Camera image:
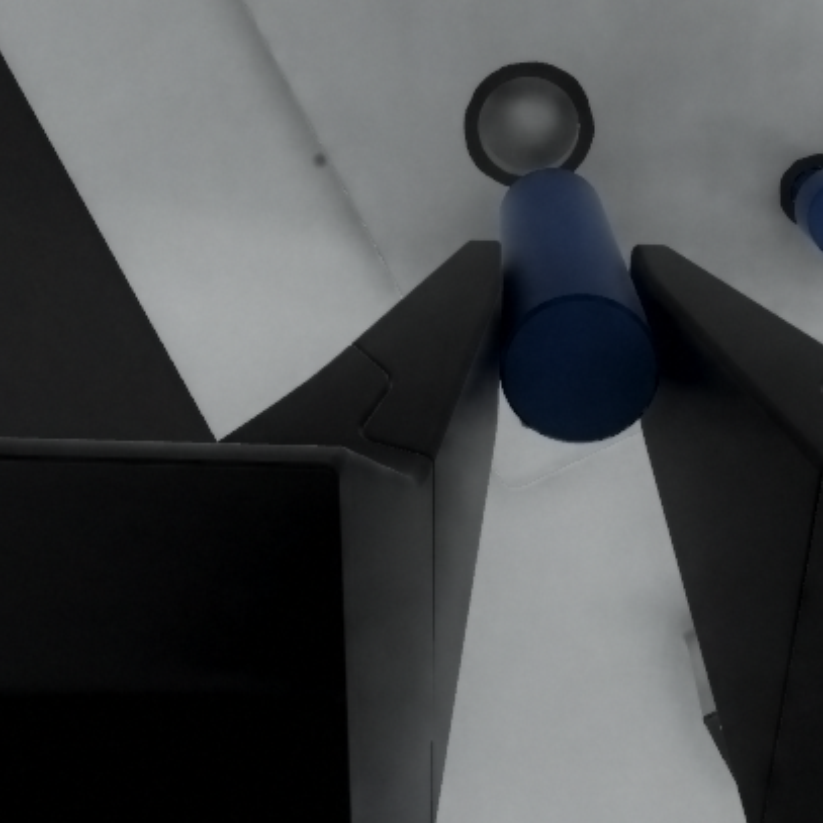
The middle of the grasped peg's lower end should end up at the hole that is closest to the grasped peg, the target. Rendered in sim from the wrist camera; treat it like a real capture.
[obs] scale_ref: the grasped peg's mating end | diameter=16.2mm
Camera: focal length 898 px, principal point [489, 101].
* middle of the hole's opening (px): [528, 127]
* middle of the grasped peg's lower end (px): [551, 217]

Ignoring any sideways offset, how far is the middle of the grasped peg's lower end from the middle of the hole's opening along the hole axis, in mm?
Hard to tell when looking along the axis: probably 3 to 19 mm. A look from the side would settle it.
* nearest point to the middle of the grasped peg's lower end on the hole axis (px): [526, 138]
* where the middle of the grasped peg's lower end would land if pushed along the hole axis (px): [551, 199]

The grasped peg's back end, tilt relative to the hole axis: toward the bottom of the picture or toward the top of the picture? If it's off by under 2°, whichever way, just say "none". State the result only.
down

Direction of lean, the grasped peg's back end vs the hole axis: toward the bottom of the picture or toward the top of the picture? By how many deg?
5° down

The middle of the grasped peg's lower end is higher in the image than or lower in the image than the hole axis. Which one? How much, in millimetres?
12.3 mm lower

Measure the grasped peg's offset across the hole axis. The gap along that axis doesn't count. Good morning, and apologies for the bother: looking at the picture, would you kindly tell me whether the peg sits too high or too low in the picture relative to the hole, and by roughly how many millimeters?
Too low, by 12.3 mm

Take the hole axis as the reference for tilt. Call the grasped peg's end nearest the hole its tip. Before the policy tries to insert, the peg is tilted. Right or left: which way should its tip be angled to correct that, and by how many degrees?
Right, 3 degrees
